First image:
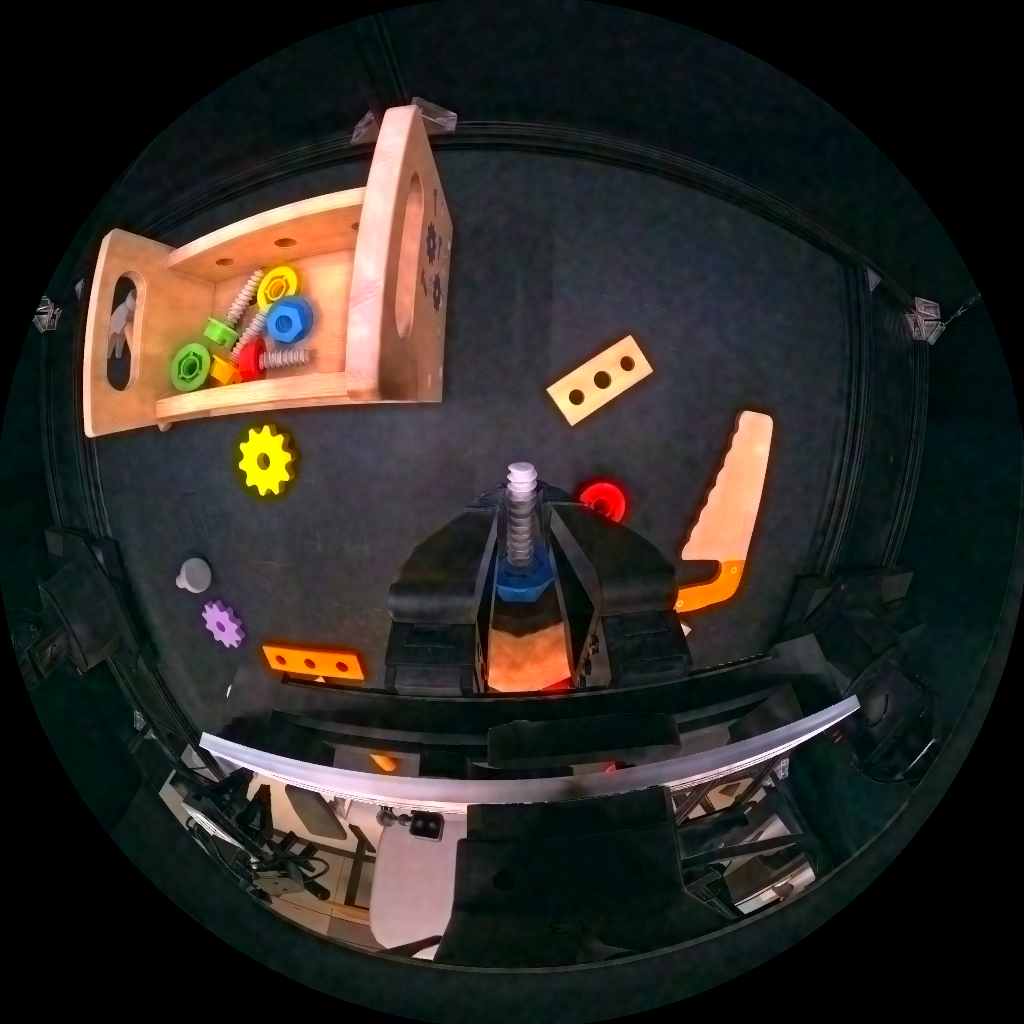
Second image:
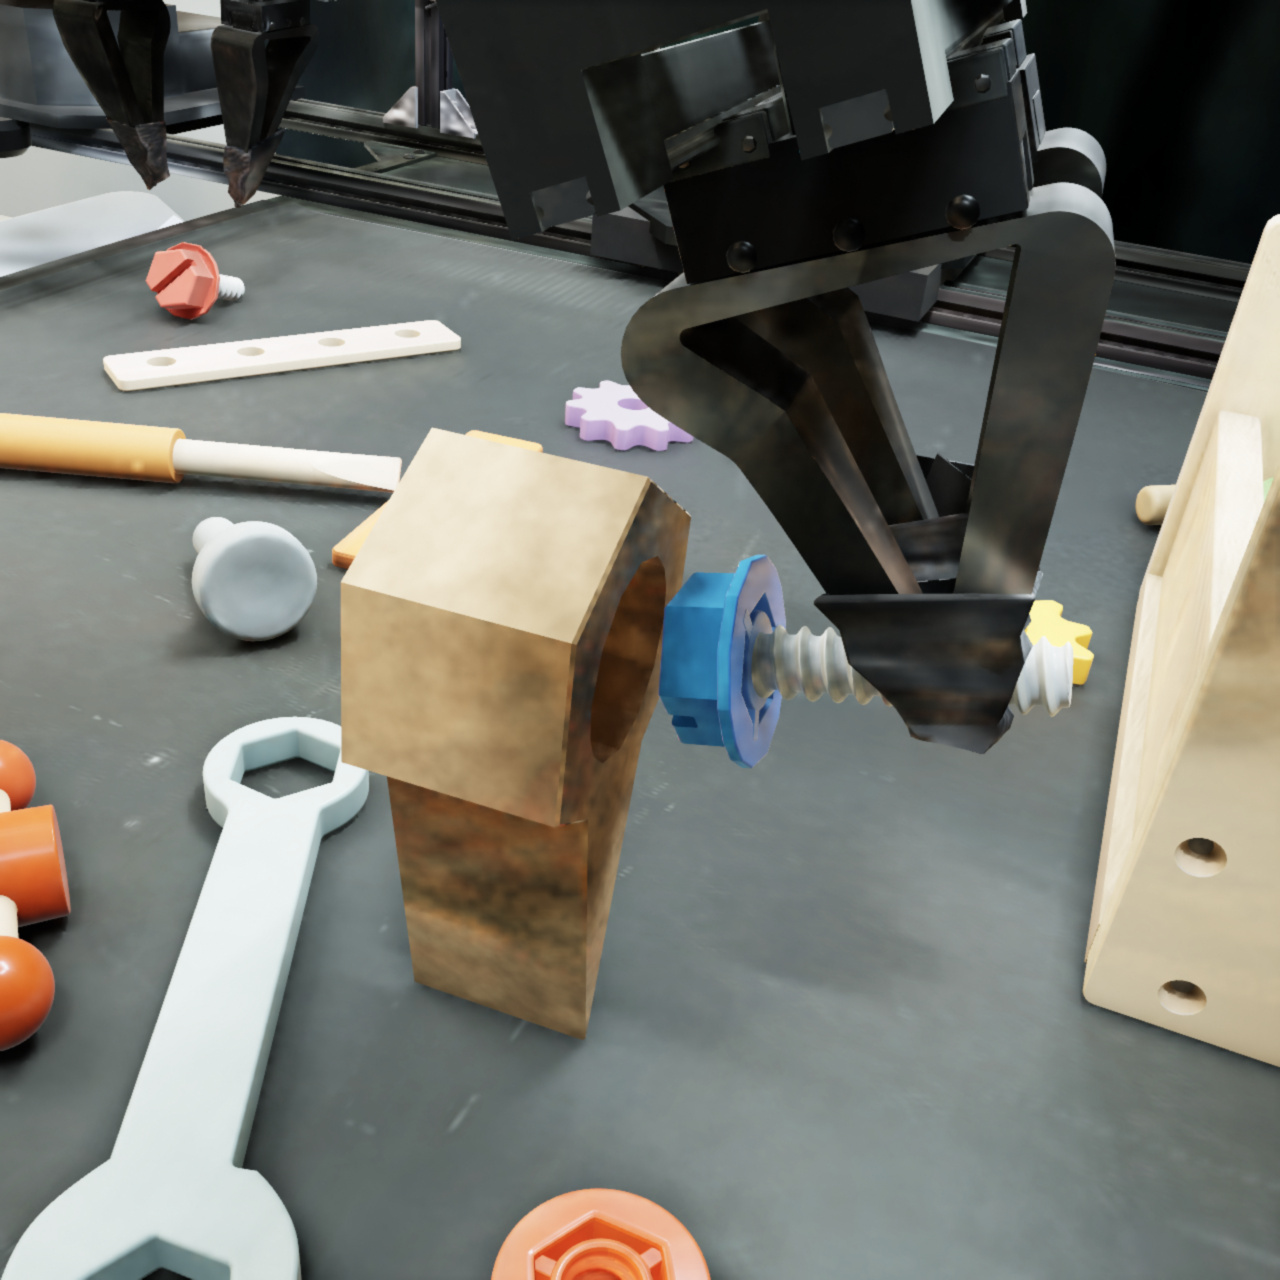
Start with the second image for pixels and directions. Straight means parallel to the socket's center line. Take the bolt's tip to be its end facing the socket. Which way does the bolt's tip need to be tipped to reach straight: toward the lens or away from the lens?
Toward the lens, by 7°.
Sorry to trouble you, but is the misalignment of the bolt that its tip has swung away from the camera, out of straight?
Yes
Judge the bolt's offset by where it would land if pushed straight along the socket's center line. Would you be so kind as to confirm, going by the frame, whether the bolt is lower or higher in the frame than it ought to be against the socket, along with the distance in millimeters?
Higher, 2.6 mm
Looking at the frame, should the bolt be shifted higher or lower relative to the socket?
Lower
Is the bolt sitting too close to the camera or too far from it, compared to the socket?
Too close
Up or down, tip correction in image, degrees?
Up 11°
